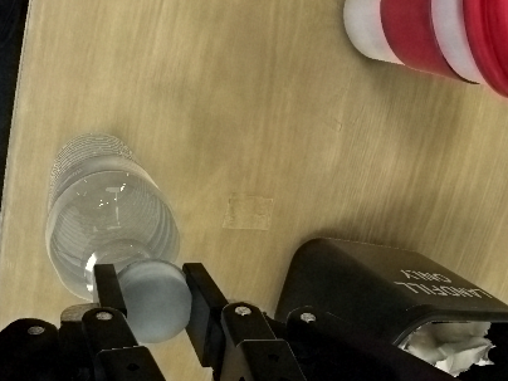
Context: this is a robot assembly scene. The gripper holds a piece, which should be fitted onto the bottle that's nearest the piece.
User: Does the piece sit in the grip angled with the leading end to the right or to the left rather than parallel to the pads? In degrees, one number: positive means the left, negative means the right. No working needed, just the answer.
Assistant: 0

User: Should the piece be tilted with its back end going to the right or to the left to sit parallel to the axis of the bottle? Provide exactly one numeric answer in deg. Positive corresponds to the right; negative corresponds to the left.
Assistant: 0

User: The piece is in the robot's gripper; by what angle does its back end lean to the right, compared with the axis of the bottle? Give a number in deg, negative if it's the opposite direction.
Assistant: 0
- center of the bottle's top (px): (123, 278)
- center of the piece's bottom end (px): (149, 295)
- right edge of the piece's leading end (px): (188, 282)
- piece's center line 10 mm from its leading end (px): (154, 308)
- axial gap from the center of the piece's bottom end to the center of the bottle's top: 19.5 mm
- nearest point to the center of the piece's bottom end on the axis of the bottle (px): (130, 302)
